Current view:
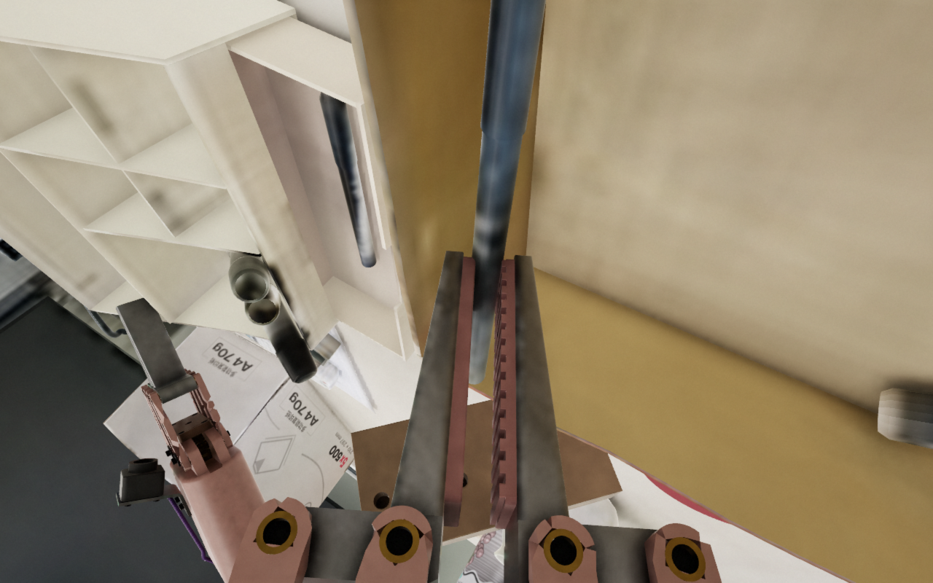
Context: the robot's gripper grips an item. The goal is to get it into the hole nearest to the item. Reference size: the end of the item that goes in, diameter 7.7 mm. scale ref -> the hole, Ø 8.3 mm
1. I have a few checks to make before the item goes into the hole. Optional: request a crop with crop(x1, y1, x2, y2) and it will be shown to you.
crop(350, 330, 570, 550)
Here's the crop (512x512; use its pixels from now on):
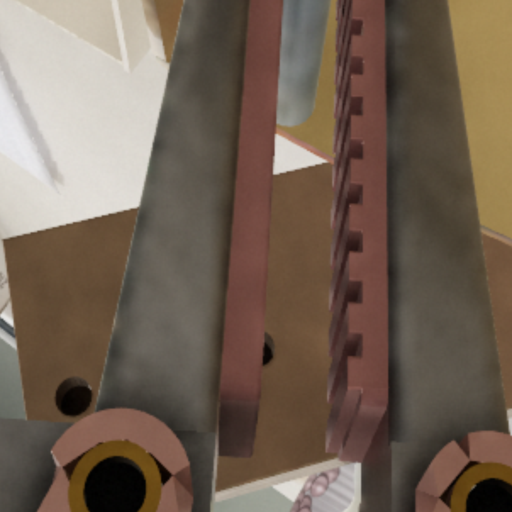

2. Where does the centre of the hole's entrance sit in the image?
(256, 348)

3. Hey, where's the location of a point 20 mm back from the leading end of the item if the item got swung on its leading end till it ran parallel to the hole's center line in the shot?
(295, 46)

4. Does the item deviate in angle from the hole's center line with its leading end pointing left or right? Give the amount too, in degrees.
Left, 1°

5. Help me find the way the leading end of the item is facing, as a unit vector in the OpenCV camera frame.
[-0.05, 0.63, 0.77]

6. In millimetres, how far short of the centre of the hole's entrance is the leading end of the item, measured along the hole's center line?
Can't tell exactly from nearly end-on: probably 101 to 130 mm. A look from the side would help.

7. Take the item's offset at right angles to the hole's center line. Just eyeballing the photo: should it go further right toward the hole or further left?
It should go further left.

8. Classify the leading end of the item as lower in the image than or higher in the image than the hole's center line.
Higher

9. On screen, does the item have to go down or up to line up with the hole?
Down

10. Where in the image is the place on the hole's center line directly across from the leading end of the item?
(282, 166)

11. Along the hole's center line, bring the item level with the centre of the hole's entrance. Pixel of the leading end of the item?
(260, 308)

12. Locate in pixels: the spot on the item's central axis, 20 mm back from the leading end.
(296, 30)

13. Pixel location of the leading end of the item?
(287, 106)

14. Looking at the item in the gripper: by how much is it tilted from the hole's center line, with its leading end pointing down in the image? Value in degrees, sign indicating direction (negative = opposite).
7

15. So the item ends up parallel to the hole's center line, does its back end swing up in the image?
No
